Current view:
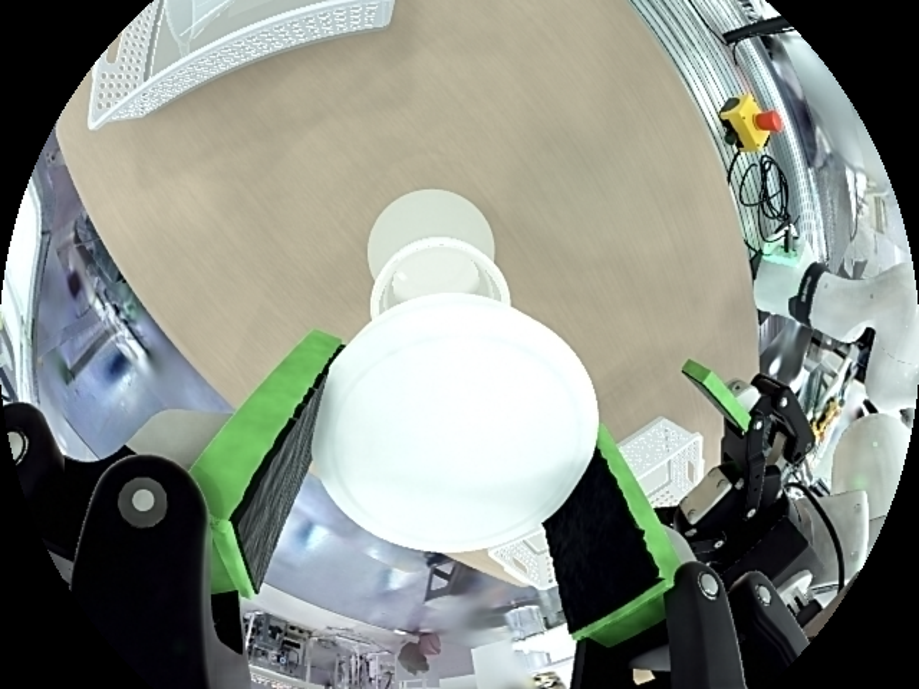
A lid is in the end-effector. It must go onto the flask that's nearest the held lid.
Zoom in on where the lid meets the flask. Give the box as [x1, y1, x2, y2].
[250, 90, 680, 520]
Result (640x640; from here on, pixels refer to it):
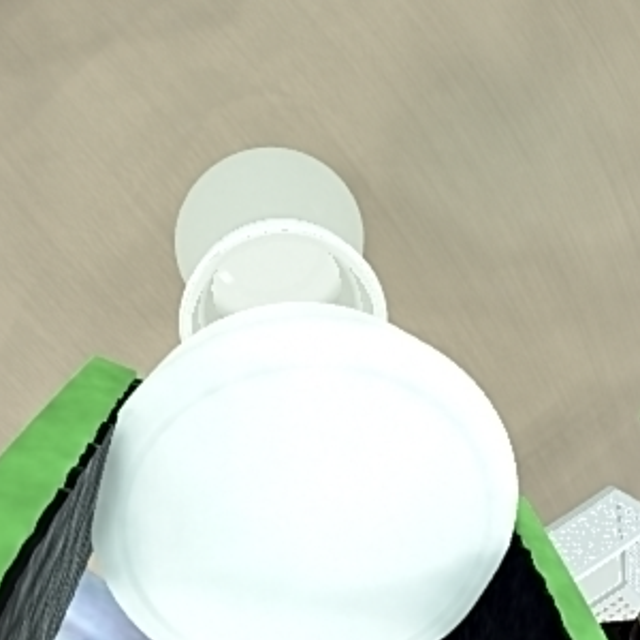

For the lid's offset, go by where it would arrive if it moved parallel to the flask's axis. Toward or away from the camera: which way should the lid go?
Toward the camera

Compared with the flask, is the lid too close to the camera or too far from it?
Too far

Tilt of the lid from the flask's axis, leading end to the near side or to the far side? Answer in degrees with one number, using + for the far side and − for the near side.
9
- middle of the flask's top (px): [283, 333]
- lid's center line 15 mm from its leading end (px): [308, 537]
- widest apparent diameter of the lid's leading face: 345 px
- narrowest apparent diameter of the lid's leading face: 310 px
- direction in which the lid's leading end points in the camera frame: [-0.10, -0.25, 0.96]
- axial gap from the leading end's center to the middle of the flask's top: 40 mm
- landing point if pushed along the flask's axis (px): [285, 377]
